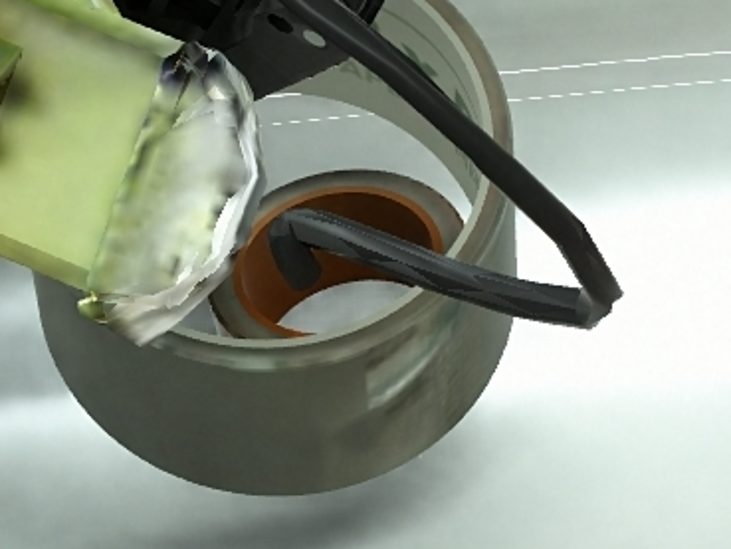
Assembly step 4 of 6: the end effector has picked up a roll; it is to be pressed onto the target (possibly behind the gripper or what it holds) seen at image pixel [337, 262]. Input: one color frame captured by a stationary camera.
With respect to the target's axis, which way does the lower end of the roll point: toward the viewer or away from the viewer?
away
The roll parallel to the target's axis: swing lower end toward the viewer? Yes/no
yes
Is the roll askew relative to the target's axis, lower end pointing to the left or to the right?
left
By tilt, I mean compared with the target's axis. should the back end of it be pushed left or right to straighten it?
left
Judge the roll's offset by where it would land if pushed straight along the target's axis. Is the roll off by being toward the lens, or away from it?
Toward the lens, 12.1 mm.
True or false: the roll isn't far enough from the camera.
True
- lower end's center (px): [277, 279]
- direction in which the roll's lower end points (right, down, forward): [0.02, 0.53, 0.85]
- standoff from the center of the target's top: 12.6 mm
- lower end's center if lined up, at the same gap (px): [326, 216]
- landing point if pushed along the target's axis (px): [288, 325]
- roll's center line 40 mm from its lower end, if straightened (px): [238, 125]
